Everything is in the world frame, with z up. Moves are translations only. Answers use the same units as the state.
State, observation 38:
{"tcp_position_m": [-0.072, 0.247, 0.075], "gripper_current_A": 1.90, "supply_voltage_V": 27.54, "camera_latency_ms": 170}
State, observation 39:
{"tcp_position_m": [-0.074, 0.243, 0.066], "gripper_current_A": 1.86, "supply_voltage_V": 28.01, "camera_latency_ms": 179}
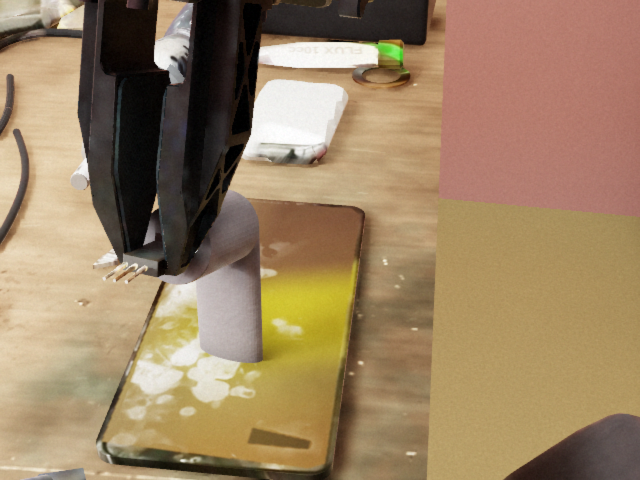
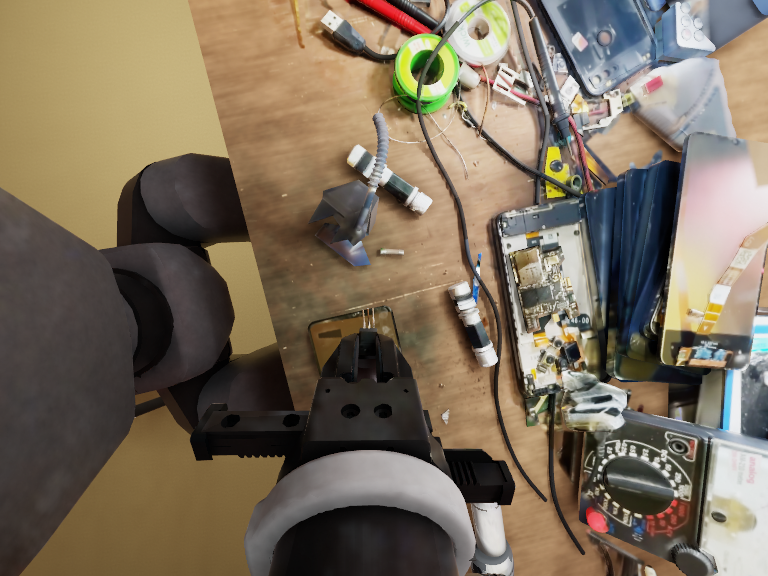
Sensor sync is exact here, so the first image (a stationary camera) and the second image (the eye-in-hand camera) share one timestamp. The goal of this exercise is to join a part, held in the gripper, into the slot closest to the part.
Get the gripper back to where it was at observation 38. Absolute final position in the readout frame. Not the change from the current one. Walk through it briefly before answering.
Now at [-0.074, 0.243, 0.066]
Move by [0.002, 0.004, 0.009]
x: -0.074 + 0.002 = -0.072
y: 0.243 + 0.004 = 0.247
z: 0.066 + 0.009 = 0.075
Answer: [-0.072, 0.247, 0.075]
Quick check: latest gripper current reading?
1.86 A
